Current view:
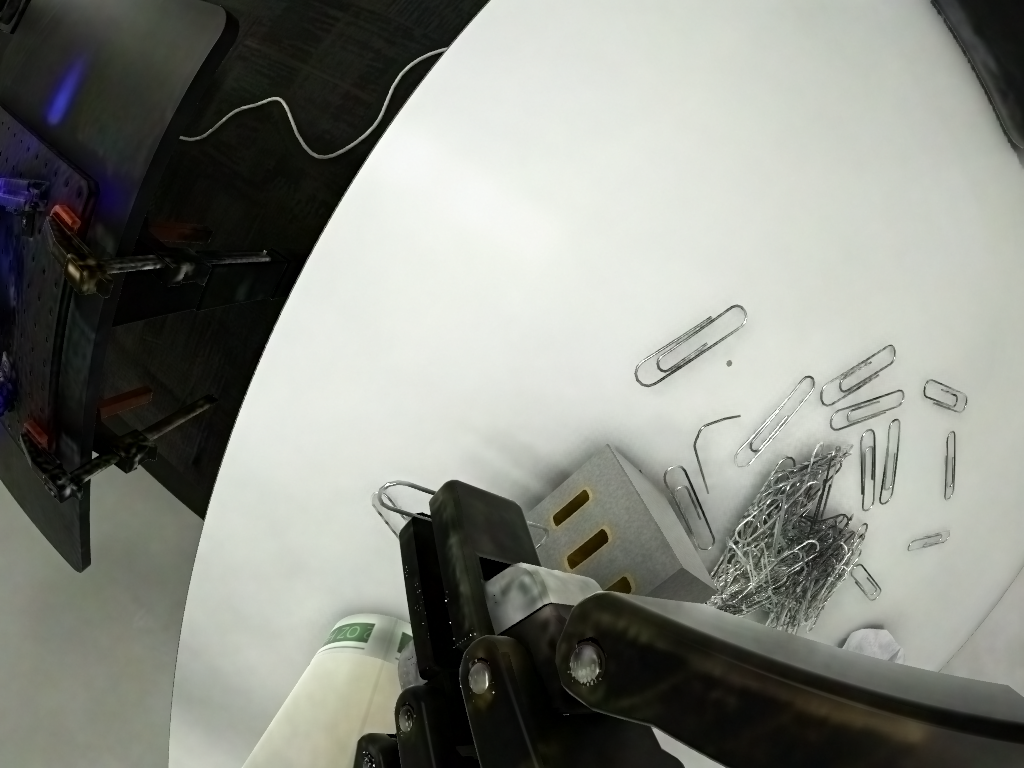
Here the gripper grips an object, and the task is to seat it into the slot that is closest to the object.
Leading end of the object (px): (544, 542)
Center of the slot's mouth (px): (587, 549)
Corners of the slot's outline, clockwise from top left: (565, 557), (603, 527), (610, 540), (570, 571)
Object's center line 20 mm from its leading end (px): (486, 526)
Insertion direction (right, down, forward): [0.70, 0.59, 0.40]
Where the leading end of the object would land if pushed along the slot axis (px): (581, 563)
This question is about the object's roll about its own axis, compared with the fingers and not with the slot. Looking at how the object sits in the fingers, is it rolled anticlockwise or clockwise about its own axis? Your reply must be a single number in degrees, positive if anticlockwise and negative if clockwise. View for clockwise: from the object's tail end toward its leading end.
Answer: +2
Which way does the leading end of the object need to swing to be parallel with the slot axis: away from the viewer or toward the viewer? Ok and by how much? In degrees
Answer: Toward, 7 degrees
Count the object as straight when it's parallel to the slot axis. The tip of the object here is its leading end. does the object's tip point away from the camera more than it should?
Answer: yes
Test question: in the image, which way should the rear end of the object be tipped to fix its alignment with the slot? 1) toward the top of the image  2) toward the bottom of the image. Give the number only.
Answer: 1
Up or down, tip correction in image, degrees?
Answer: Down 11°
